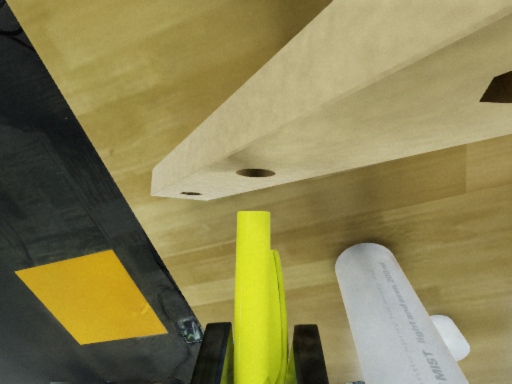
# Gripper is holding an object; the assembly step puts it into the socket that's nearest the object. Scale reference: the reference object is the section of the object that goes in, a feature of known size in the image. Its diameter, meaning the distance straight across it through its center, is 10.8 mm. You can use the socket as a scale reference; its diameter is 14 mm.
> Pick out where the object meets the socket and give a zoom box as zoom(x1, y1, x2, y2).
zoom(160, 110, 370, 320)
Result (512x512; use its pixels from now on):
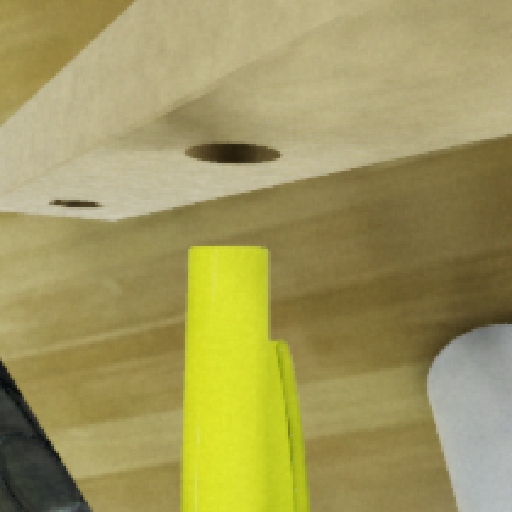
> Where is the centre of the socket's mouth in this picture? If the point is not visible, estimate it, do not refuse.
(233, 154)
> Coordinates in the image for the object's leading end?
(228, 248)
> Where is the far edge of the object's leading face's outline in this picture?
(228, 250)
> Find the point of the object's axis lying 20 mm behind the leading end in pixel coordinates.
(227, 402)
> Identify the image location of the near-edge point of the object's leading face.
(228, 245)
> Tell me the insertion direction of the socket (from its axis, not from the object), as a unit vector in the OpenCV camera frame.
[0.03, -0.99, 0.15]
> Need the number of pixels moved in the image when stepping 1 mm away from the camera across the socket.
1.5
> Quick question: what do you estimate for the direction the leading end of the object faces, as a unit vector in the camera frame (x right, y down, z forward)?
[0.00, -0.99, 0.13]
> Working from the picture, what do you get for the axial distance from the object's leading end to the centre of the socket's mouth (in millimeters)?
13.8
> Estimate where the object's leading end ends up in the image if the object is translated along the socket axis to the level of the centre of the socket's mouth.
(231, 146)
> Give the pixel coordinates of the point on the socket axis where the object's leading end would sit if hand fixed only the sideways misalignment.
(230, 250)
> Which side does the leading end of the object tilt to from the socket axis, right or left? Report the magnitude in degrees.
1° left
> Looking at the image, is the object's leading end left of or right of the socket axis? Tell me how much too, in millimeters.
0.2 mm left
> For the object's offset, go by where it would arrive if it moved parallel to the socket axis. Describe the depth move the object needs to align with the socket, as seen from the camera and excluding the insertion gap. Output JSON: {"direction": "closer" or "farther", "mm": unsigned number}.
{"direction": "farther", "mm": 4.8}
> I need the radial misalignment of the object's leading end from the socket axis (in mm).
4.8
